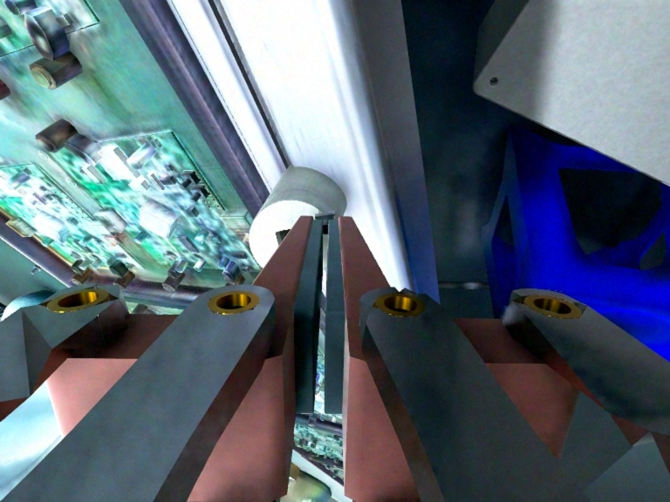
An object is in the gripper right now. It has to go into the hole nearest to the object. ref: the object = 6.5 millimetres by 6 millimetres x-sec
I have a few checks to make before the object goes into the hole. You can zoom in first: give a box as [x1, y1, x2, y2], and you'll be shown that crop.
[250, 150, 410, 310]
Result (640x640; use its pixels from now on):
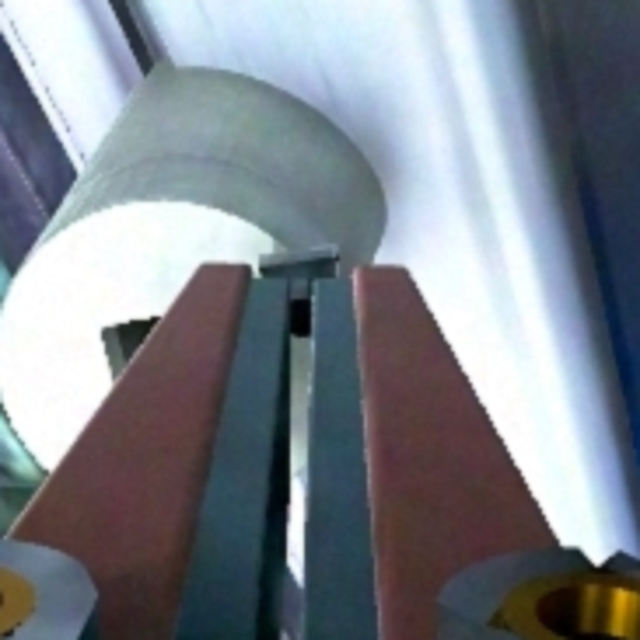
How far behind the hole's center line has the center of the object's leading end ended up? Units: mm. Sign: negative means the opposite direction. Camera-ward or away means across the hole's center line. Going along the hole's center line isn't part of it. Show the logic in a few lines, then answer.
Leading end at (304, 279), hole at (169, 369)
Gap along the axis ≈ 1.1 mm
Pushed straight in, it lands at (304, 275)
Its miss has a component of 116.6 px toward the viewer
Scale that way ≈ 10.98 px/mm
Offset = 116.6 / 10.98 = 10.6 mm
Answer: -10.6
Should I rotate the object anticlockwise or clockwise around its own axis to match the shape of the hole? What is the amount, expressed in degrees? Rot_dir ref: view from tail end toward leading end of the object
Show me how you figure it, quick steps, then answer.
Across its leading end, its midline runs from (265, 285) to (342, 273)
Matched to the hole, that would run from (265, 286) to (342, 272)
So it's rolled about 1° clockwise
Answer: Anticlockwise, 1°
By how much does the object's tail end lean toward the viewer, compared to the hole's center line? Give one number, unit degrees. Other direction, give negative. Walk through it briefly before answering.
If it were straight, the object would be seen about 18° from end-on
It's seen about 16° from end-on
Its tail end leans 18 - 16 = 2° toward the viewer, so its leading end points away from the viewer
Answer: 2
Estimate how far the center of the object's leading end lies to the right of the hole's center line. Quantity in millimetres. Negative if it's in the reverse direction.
9.8
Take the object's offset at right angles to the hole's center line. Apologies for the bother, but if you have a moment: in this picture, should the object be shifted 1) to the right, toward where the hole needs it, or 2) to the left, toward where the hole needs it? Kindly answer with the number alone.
2
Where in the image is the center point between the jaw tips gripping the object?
(301, 402)
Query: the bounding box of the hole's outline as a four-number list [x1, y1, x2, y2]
[98, 307, 238, 428]
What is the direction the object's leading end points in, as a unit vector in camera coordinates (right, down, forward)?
[-0.01, -0.36, 0.93]
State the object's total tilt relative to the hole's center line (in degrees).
2°
